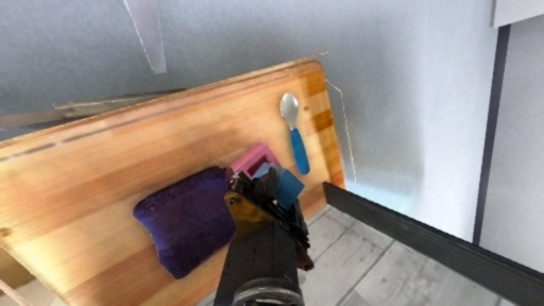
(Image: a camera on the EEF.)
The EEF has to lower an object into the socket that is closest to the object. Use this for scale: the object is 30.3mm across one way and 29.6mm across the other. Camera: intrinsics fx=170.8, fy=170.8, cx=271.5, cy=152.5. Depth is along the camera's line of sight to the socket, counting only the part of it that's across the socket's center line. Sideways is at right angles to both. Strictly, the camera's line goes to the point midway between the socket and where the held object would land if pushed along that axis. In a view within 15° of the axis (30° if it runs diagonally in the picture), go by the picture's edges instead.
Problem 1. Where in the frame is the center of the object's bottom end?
(265, 177)
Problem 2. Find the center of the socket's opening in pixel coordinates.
(263, 171)
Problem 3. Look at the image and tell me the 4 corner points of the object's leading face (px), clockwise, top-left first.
(264, 161), (279, 175), (265, 193), (249, 180)
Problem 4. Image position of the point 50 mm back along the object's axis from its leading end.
(283, 187)
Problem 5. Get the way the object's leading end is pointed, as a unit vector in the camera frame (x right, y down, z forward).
[-0.40, -0.07, 0.91]
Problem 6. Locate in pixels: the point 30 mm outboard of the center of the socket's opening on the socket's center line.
(274, 177)
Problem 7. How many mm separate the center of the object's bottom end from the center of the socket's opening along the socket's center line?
Hard to tell at this size: probably 0 to 8 mm. A closer look would settle it.
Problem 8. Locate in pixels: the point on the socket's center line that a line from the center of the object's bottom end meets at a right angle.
(264, 171)
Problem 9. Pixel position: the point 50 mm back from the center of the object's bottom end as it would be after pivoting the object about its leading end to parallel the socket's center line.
(286, 190)
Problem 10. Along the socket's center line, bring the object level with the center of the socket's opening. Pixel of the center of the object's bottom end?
(263, 176)
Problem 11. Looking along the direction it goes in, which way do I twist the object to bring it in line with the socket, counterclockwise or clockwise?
Twist it 10° clockwise.
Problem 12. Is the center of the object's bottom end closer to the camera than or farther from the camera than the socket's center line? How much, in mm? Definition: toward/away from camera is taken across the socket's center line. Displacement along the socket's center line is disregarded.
farther, 5 mm
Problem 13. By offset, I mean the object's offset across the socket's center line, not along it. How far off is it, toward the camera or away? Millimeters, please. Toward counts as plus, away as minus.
-5 mm
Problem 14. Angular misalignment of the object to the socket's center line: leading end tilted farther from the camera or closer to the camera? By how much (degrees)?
farther, 7 degrees
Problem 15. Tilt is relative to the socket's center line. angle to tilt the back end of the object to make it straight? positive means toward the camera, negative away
-7°
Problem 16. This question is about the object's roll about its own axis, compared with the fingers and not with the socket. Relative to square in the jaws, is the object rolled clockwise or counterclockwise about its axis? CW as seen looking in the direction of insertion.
counterclockwise
